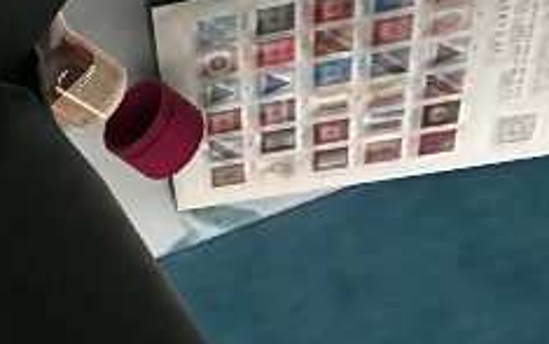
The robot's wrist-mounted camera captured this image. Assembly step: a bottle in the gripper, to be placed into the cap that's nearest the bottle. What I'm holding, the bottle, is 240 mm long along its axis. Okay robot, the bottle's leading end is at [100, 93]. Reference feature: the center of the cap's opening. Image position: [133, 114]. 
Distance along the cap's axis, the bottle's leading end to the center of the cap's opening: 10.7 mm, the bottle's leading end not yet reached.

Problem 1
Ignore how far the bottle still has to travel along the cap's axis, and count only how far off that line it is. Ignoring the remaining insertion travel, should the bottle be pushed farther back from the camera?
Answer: No.
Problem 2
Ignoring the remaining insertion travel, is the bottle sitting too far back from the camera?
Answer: Yes.
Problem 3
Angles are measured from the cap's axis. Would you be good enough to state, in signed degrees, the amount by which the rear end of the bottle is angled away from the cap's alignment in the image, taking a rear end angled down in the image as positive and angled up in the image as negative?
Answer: +4°
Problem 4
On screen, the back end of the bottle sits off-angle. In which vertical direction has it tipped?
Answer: Down
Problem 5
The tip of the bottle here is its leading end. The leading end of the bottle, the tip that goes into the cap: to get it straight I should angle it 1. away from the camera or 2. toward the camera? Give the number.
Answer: 2
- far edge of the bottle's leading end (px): [84, 83]
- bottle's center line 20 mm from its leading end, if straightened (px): [57, 64]
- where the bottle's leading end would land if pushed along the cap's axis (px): [123, 109]
